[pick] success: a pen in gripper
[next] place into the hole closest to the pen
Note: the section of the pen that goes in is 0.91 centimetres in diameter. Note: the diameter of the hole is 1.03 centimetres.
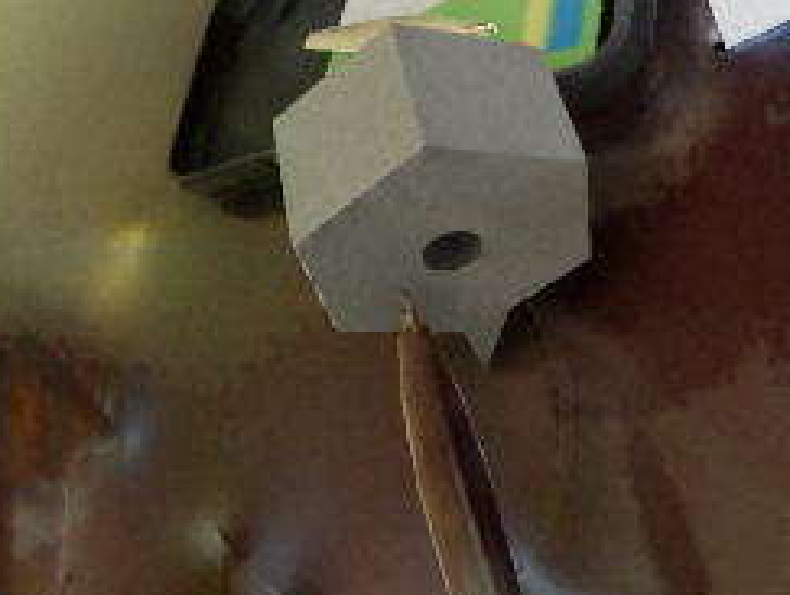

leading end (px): [403, 291]
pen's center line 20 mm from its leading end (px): [431, 398]
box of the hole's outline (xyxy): [421, 231, 484, 270]
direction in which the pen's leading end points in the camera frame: [-0.30, -0.86, 0.41]
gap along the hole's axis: 2 mm
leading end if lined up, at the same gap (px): [456, 262]
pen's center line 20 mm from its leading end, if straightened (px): [431, 397]
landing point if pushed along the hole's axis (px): [400, 279]

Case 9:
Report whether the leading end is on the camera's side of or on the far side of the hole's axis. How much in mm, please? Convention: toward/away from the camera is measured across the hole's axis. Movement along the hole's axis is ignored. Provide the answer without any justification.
4 mm to the far side

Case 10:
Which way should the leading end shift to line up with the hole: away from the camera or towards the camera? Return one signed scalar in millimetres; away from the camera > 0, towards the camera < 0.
-4
